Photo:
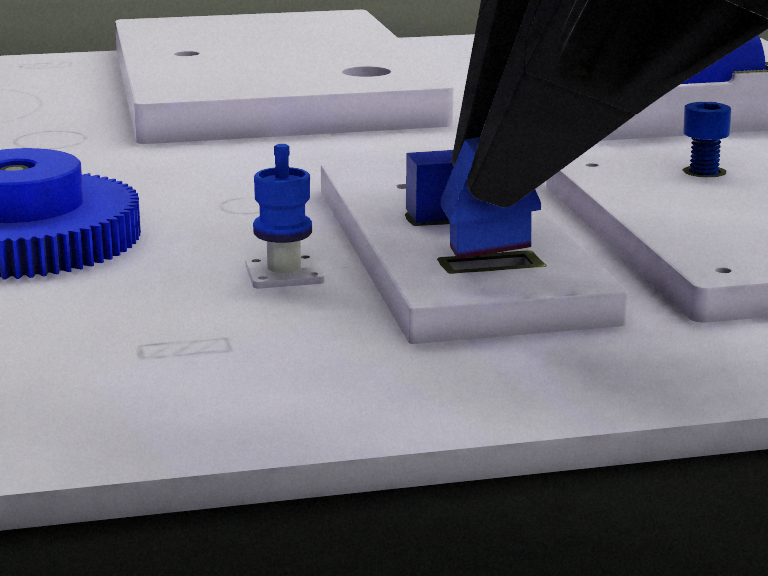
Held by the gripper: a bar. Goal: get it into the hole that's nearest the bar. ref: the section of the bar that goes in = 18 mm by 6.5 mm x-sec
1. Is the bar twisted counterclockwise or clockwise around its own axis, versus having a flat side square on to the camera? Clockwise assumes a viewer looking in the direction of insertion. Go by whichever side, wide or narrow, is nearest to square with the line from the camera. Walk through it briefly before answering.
Across its lower end, its midline runs from [453, 252] to [527, 240]
Square to the camera, that would run from [451, 247] to [529, 246]
So it's rolled about 18° counterclockwise
=> counterclockwise
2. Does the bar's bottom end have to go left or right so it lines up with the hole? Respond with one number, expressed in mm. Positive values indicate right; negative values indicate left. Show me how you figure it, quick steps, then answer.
Lower end at [490, 246], hole at [489, 261]
Gap along the axis ≈ 4.3 mm
Pushed straight in, it lands at [490, 264]
Its miss has a component of 0.3 px right
Scale that way ≈ 4.28 px/mm
Offset = 0.3 / 4.28 = 0.1 mm
=> -0.1
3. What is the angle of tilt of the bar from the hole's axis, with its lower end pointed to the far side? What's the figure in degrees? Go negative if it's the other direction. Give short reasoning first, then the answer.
If it were straight, the bar would be seen about 71° from end-on
It's seen about 61° from end-on
Its back end leans 71 - 61 = 10° to the near side, so its lower end points to the far side
=> 10
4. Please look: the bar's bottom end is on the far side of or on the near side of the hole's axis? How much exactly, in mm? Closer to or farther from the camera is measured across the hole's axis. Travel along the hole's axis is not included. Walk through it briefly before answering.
Lower end at [490, 246], hole at [489, 261]
Gap along the axis ≈ 4.3 mm
Pushed straight in, it lands at [490, 264]
Its miss has a component of 2.6 px to the near side
Scale that way ≈ 1.44 px/mm
Offset = 2.6 / 1.44 = 1.8 mm
=> near side, 1.8 mm
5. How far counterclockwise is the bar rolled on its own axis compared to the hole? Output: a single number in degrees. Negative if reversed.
3
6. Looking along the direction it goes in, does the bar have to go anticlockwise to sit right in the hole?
No
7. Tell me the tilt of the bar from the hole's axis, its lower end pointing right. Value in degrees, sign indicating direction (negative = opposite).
1
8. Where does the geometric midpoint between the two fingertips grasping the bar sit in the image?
[483, 191]
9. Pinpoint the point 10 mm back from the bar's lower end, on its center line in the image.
[490, 208]
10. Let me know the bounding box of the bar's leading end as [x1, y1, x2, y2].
[449, 234, 531, 259]
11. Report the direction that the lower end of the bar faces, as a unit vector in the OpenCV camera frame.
[0.04, 0.86, 0.50]
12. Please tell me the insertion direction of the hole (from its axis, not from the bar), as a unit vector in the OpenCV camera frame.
[0.00, 0.94, 0.35]
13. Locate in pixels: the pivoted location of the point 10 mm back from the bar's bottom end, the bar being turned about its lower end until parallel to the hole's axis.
[491, 205]
